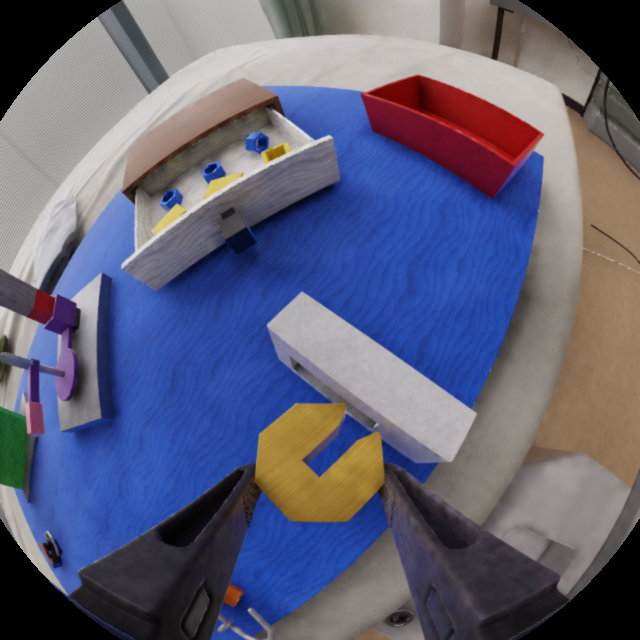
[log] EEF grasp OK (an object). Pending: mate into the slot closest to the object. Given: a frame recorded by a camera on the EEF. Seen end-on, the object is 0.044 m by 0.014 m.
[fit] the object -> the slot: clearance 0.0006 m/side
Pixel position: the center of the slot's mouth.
[331, 394]
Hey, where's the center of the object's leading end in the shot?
[360, 424]
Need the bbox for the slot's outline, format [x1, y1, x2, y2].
[289, 355, 379, 429]
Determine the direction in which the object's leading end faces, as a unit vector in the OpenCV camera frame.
[0.71, -0.54, 0.46]
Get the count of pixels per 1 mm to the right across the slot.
2.4
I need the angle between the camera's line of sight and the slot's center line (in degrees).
77°
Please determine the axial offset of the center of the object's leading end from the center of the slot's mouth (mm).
3.3 mm
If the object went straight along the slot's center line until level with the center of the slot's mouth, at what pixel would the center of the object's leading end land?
[365, 417]
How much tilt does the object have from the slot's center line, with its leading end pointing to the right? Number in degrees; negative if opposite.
6
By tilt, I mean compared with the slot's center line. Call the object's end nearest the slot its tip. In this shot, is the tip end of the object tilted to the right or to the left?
It's tilted to the right.
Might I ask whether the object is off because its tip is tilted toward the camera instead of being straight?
No
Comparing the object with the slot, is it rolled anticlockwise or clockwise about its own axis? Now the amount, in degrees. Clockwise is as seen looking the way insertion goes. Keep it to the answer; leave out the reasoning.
anticlockwise, 8°
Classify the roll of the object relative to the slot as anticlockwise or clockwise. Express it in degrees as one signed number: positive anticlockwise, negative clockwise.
8
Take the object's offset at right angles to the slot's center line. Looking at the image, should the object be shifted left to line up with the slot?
Yes
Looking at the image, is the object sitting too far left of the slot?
No
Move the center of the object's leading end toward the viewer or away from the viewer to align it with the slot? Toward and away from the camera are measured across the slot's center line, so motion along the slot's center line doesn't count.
away
